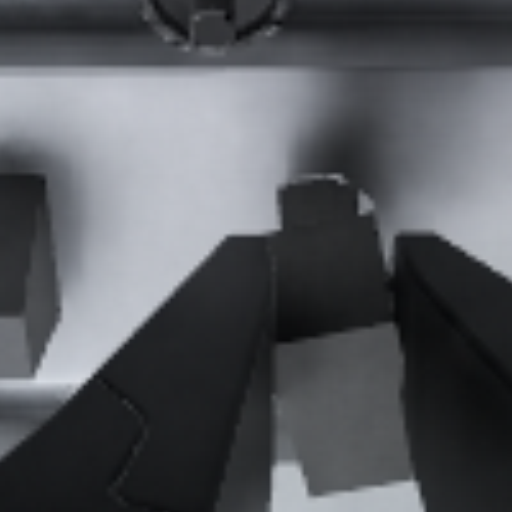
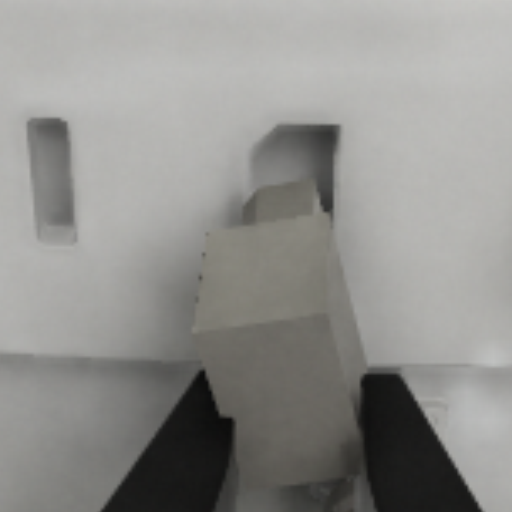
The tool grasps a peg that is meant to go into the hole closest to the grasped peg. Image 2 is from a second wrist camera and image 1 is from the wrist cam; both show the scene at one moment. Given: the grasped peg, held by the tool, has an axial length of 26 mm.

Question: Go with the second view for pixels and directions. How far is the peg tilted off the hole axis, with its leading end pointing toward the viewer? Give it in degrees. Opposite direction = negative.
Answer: 2

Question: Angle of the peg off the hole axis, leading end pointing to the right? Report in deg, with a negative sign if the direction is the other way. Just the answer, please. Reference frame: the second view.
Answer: 1

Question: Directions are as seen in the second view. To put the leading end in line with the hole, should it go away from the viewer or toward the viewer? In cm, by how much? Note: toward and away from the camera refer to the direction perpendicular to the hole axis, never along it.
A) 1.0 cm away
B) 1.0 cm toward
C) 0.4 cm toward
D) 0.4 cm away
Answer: C

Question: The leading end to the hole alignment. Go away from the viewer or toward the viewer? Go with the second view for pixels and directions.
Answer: toward
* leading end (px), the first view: (327, 236)
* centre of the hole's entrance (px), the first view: (327, 238)
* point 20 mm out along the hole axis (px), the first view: (339, 368)
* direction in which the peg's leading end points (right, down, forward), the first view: [-0.01, -0.48, 0.88]
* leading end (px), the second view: (293, 246)
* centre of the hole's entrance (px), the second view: (291, 198)
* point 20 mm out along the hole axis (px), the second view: (288, 307)
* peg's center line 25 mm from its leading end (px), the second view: (285, 401)
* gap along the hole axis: 0.4 cm
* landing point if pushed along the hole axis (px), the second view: (293, 226)
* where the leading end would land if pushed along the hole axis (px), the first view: (325, 214)
